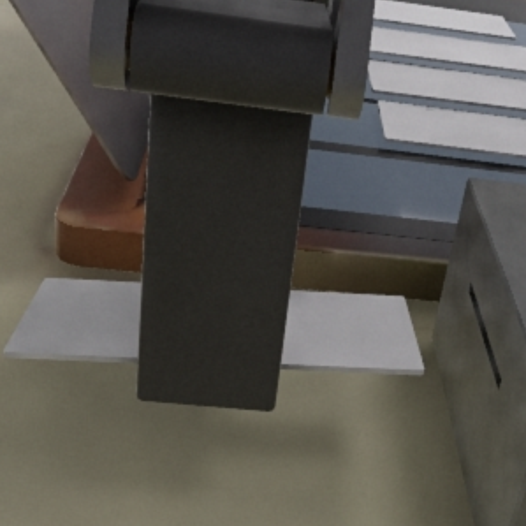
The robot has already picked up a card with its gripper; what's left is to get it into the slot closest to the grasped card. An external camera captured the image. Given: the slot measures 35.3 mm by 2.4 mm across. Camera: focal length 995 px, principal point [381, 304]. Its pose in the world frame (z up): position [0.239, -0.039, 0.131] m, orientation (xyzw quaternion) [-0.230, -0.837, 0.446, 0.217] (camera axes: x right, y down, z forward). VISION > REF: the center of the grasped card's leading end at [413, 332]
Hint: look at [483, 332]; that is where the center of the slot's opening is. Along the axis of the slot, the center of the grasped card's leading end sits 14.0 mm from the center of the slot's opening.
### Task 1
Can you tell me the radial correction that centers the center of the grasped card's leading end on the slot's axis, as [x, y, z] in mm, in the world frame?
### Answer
[0.1, 0.2, 1.8]
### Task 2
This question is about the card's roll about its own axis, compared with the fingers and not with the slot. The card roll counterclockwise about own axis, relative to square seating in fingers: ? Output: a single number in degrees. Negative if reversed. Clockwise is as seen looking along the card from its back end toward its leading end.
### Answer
-0.2
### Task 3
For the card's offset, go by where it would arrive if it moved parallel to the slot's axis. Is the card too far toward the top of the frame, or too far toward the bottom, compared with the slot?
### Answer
Too far toward the bottom
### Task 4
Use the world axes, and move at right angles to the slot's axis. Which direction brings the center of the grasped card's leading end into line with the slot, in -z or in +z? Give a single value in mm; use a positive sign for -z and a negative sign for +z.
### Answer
-2
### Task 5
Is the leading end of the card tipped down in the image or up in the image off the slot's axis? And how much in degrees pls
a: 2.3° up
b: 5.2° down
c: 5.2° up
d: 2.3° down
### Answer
a
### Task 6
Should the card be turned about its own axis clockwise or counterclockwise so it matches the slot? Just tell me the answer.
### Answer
clockwise
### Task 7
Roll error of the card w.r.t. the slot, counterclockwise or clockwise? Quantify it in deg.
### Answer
8.3° counterclockwise
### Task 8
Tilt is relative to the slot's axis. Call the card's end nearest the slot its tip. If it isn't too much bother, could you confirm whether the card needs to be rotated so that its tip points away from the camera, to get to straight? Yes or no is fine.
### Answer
Yes
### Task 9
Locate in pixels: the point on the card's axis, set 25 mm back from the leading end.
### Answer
[287, 326]
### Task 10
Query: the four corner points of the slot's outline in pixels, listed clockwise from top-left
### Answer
[470, 281], [501, 380], [498, 390], [468, 291]
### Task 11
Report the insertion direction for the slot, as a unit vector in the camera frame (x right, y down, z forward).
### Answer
[0.98, 0.09, 0.16]
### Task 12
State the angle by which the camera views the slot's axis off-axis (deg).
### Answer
75.1
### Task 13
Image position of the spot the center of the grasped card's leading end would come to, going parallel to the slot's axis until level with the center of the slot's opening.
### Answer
[481, 338]
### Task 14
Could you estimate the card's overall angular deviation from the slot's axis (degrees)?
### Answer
3.1
